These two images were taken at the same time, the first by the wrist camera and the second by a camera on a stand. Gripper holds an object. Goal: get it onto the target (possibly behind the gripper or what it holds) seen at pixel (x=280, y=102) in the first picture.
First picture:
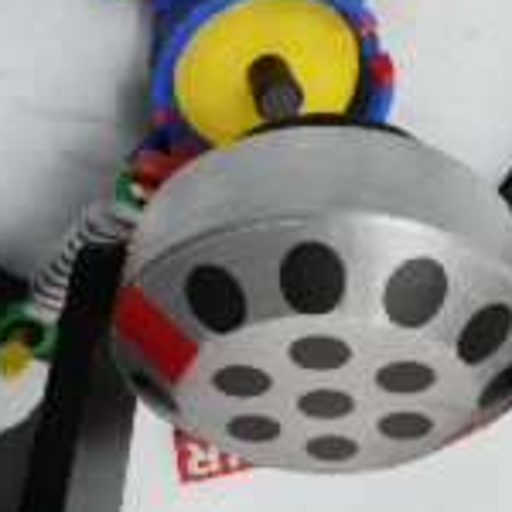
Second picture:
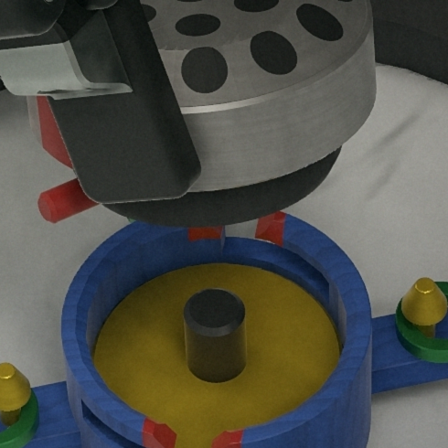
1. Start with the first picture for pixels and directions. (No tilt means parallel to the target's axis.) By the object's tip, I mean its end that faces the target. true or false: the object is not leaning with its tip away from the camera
true
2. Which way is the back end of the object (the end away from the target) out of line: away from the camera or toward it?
Away from the camera
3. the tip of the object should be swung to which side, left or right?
left
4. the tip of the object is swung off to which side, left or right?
right
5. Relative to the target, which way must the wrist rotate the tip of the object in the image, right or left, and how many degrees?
Left, 16.9 degrees
